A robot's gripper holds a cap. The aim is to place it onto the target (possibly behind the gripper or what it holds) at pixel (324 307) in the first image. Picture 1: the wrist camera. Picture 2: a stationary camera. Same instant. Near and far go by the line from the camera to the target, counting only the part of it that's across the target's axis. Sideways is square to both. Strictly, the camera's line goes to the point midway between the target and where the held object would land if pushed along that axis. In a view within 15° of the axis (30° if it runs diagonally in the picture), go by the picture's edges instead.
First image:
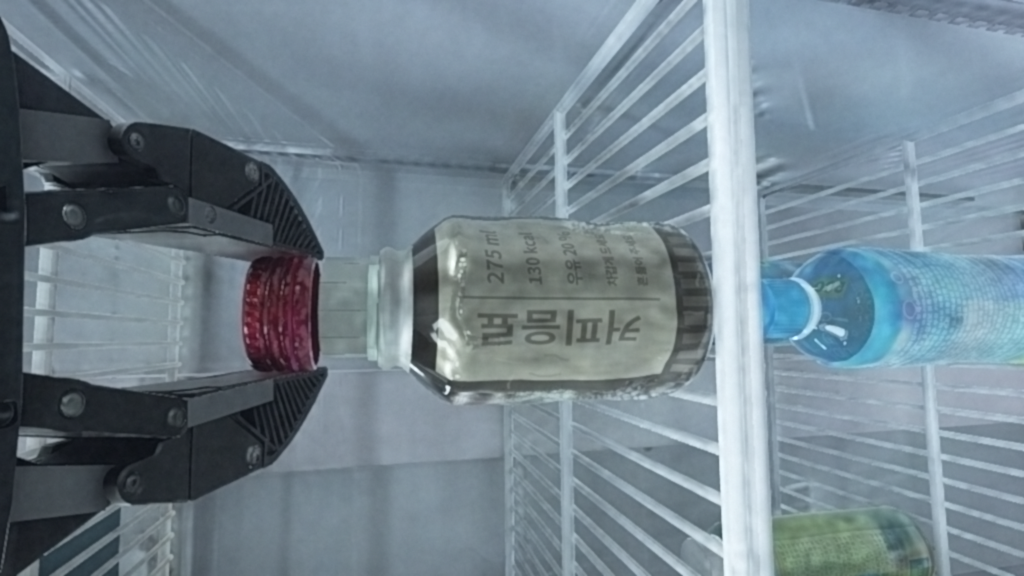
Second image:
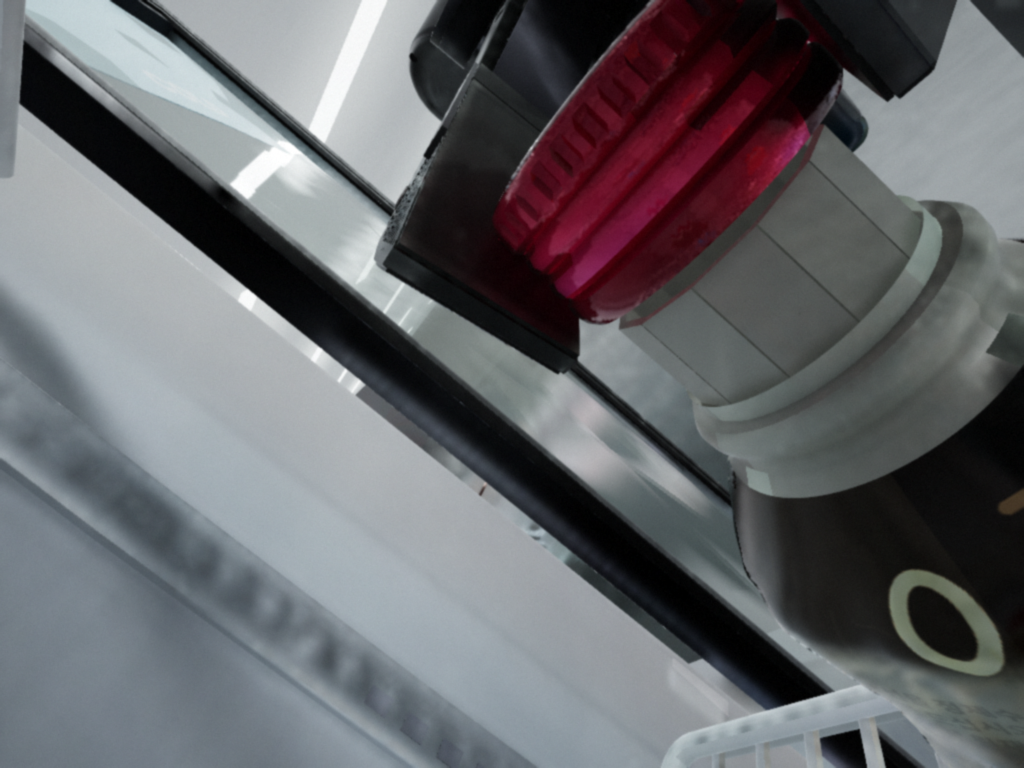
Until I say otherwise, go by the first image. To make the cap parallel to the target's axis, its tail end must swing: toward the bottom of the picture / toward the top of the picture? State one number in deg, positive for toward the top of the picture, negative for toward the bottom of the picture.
1
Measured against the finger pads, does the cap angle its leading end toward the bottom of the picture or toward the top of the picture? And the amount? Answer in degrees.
1° down
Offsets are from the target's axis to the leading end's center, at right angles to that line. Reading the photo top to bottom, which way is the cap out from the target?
Toward the bottom
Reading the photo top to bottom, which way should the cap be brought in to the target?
Toward the top
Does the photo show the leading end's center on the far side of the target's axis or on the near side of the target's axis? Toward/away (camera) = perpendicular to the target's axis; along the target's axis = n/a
Far side
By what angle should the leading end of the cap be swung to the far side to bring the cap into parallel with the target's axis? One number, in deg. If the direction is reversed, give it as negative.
-1
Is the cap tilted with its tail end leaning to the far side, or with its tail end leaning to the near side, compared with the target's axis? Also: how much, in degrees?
1° to the near side
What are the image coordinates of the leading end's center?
[317, 313]
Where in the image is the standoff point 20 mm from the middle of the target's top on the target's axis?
[258, 307]
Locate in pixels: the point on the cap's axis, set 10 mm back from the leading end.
[285, 313]
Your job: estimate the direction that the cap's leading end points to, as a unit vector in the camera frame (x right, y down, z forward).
[0.97, 0.00, 0.26]
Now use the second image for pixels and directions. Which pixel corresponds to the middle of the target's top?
[707, 232]
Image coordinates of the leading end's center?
[702, 214]
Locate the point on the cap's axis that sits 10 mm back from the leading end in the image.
[643, 156]
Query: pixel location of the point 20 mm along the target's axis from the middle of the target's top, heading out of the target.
[591, 124]
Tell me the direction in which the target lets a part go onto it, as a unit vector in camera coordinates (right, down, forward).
[0.76, 0.64, 0.11]
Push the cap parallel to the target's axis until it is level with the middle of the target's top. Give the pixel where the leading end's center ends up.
[718, 229]
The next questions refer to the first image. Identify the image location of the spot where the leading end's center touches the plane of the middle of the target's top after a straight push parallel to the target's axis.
[326, 313]
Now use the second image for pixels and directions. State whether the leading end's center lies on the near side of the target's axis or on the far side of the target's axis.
Near side
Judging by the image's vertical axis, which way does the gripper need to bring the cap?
Down
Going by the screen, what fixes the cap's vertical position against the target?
Bring it lower
